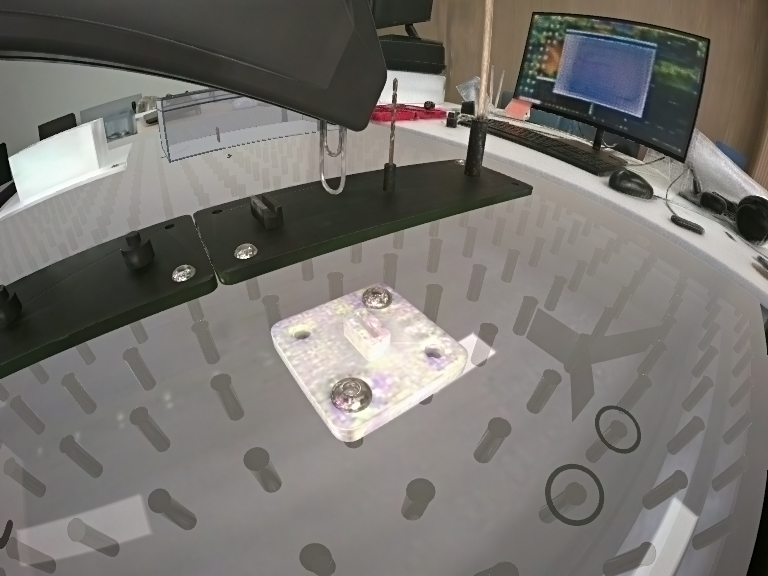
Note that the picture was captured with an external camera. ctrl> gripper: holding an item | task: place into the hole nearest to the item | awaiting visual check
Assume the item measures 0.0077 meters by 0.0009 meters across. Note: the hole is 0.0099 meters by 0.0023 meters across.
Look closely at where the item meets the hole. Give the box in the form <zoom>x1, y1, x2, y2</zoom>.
<zoom>170, 20, 540, 390</zoom>
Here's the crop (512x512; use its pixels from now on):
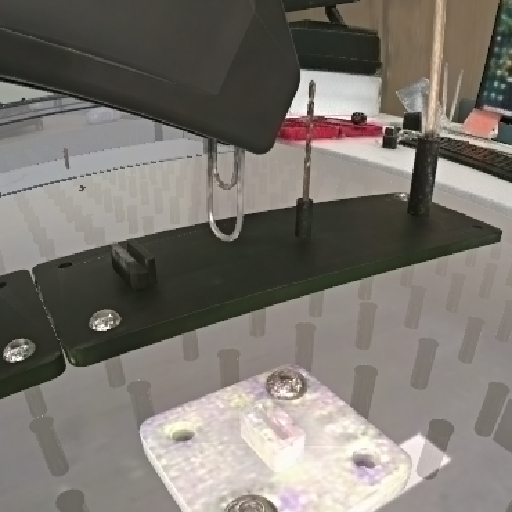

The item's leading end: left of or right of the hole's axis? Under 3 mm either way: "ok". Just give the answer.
left

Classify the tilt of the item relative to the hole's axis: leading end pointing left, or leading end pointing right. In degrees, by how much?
left, 1°

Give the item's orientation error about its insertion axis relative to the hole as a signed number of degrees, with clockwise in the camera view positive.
-9°

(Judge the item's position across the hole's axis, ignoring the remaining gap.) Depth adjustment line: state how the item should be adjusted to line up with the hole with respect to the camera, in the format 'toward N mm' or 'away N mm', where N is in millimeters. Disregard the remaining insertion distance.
toward 3.2 mm

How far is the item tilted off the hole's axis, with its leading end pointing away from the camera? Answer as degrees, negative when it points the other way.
-1

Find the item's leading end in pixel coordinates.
(223, 240)

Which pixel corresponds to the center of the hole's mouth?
(271, 420)

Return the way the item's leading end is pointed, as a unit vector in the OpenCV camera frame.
[-0.07, 0.81, 0.58]

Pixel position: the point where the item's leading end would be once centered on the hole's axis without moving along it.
(276, 248)

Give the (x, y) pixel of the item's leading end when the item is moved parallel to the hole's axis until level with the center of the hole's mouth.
(230, 409)

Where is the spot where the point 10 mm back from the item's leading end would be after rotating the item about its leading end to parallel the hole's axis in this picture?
(223, 174)

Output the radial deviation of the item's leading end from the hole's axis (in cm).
0.81 cm
